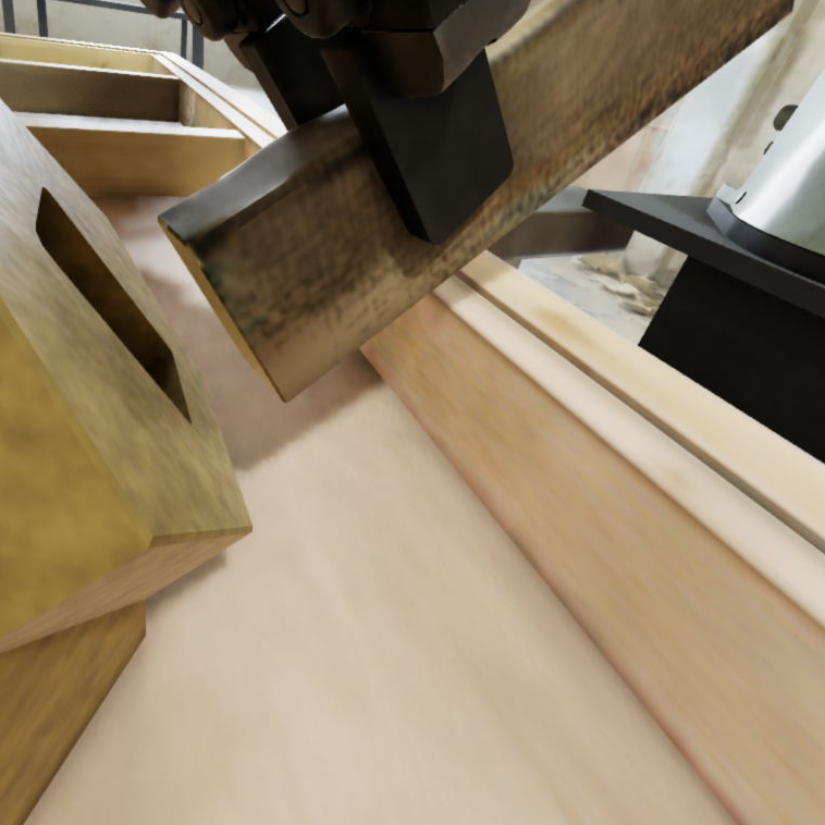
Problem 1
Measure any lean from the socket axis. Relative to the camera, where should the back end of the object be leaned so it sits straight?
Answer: Toward the camera
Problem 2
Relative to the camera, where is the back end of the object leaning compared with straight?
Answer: Away from the camera
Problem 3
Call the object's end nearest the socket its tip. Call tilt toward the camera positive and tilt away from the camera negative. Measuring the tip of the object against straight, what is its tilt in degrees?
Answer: +8°
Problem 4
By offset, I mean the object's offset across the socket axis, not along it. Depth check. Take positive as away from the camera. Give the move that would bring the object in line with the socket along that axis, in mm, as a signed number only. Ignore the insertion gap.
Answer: -8
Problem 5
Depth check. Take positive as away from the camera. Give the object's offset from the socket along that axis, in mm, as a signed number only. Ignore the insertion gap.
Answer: +8
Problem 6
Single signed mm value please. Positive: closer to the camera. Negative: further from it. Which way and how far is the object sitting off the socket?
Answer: -8
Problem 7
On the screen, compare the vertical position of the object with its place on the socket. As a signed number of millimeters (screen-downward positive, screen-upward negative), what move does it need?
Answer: -9 mm
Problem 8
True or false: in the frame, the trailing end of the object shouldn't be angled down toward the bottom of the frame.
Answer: False
